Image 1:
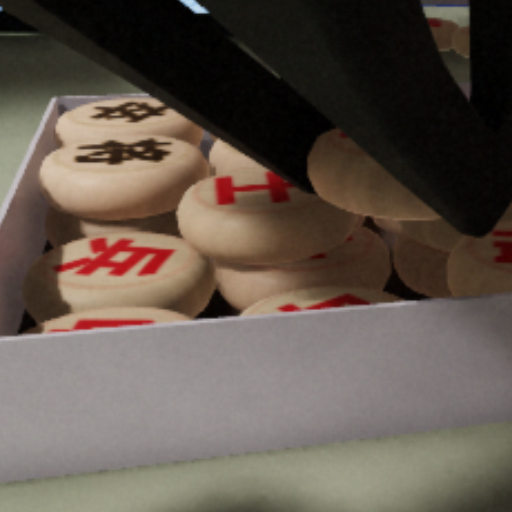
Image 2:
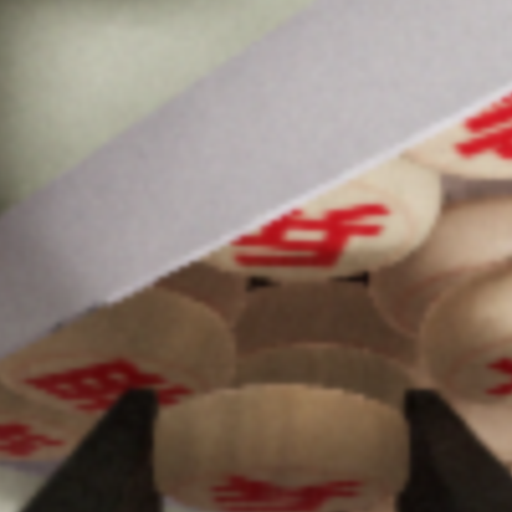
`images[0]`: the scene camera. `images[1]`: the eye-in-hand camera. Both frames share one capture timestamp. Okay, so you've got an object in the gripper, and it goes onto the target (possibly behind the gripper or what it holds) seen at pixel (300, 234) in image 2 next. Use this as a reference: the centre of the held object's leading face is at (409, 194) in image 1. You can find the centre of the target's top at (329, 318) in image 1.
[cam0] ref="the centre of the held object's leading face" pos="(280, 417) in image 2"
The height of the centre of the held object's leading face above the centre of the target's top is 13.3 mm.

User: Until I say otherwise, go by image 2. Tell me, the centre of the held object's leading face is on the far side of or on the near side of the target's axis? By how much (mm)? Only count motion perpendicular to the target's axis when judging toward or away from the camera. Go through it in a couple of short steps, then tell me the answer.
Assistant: Image 2: leading end at (280, 417), target at (300, 234)
Image 1: leading end at (409, 194), target at (329, 318)
Let g be the gap along the axis, d the offset away from image 2's camera, and s the offset to the right in image 2
s ≈ -2.0 mm
In image 2 it looks 18.4 mm out along the axis: 0.89 g + 0.45 d = 18.4
In image 1 it looks 11.1 mm across the axis (right is positive): 0.66 d - 0.75 s = 11.1
Solving: g = 13.3 mm, d = 14.5 mm
Answer: Far side, 14.5 mm
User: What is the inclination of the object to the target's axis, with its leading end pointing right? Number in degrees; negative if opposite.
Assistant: 0
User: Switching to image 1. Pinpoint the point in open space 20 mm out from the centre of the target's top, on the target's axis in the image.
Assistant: (324, 170)
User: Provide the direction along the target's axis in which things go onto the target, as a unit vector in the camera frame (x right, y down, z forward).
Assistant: [-0.03, 0.93, 0.36]
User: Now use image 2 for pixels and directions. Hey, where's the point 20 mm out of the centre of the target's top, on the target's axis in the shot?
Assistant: (301, 440)
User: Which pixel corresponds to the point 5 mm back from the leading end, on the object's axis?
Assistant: (280, 466)
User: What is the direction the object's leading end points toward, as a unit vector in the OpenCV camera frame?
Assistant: [0.01, -0.85, 0.53]
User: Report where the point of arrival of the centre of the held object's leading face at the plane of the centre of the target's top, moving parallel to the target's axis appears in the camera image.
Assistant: (280, 297)
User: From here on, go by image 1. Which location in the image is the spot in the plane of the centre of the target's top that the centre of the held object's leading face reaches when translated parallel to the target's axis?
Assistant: (409, 285)
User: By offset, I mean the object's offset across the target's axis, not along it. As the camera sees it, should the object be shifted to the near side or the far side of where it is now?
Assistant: the near side
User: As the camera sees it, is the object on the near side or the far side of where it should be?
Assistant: the far side
